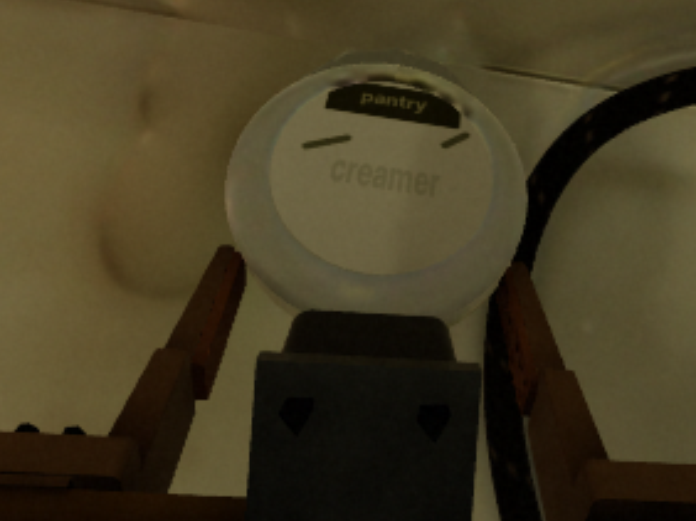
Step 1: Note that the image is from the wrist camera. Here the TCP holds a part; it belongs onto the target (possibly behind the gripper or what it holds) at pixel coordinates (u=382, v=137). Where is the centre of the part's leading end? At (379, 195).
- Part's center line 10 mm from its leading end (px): (380, 179)
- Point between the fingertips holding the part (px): (372, 274)
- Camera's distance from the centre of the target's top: 20.8 cm
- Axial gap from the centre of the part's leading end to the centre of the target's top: 18.6 mm
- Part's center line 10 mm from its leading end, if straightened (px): (380, 185)
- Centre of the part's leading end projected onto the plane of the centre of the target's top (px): (377, 212)

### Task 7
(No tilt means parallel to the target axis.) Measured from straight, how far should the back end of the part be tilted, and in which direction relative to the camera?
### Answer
11°, toward the camera

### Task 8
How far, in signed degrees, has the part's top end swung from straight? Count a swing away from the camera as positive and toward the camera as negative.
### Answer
+11°

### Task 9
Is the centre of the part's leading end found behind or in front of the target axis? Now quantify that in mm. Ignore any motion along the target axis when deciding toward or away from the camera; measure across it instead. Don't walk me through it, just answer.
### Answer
28.2 mm in front

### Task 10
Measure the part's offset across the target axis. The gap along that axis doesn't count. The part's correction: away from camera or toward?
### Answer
Away from the camera.
